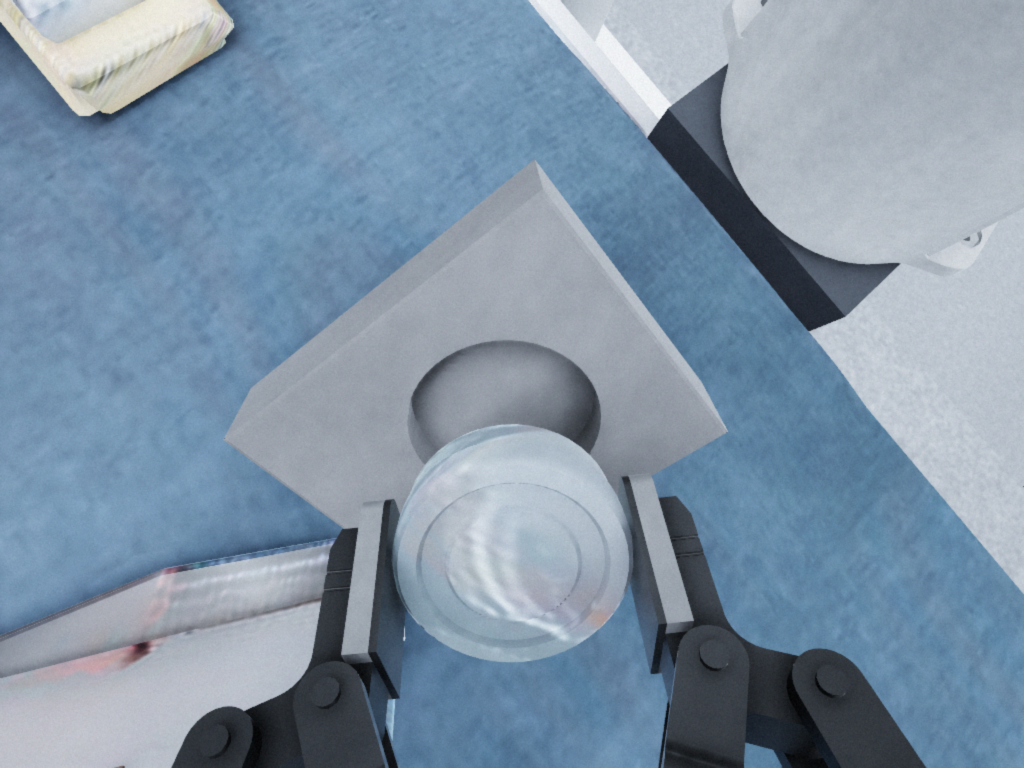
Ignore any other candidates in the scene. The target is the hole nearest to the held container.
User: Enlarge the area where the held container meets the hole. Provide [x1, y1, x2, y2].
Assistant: [340, 250, 770, 680]
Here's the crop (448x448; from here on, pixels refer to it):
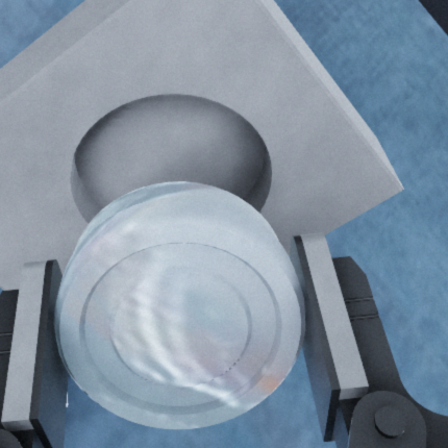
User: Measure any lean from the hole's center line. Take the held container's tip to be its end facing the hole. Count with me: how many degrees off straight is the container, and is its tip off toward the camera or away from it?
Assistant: 14 degrees, away from the camera.
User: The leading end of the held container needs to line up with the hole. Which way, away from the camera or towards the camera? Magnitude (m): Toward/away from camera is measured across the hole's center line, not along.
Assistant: 0.000 m
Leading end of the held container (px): (178, 277)
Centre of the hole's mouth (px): (171, 182)
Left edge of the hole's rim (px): (70, 187)
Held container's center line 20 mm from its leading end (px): (180, 327)
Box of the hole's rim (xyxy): [69, 93, 271, 256]
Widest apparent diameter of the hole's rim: 202 px
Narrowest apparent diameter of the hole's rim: 161 px
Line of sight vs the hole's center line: 37 degrees
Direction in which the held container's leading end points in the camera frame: [-0.03, -0.33, 0.94]
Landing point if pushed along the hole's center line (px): (172, 183)
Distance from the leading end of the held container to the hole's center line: 0.001 m
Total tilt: 14 degrees
